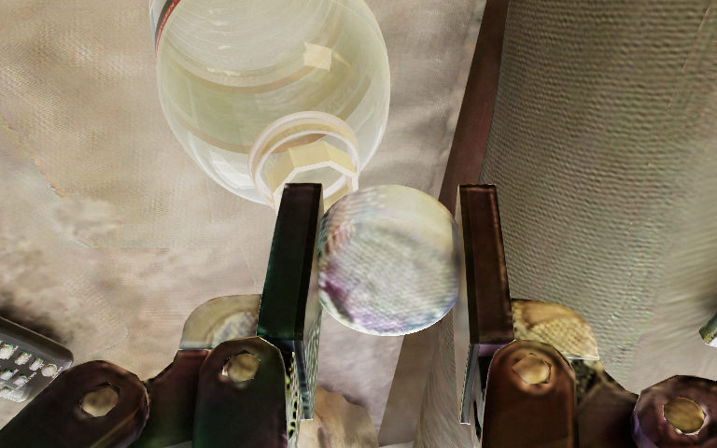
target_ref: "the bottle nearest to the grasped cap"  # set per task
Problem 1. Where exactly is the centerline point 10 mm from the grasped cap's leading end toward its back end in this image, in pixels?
(387, 280)

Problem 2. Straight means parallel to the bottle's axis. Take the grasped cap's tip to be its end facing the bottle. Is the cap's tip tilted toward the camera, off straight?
No.

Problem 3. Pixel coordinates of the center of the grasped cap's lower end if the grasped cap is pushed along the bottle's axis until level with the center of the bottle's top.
(336, 123)

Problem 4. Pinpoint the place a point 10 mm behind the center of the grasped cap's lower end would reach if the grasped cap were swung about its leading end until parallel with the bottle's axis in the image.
(404, 285)

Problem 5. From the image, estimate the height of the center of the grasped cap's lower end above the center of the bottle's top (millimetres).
39.1

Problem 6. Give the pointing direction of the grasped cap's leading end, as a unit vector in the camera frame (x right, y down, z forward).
[0.04, -0.57, 0.82]

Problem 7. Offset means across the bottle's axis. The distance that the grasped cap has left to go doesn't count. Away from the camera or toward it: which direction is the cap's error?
Toward the camera.

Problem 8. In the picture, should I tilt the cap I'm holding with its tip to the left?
Yes

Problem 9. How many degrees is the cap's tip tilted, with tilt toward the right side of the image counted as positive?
14°

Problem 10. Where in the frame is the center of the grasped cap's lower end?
(387, 246)

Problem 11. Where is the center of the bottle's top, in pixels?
(317, 197)

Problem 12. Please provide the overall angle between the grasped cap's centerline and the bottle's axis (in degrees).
20
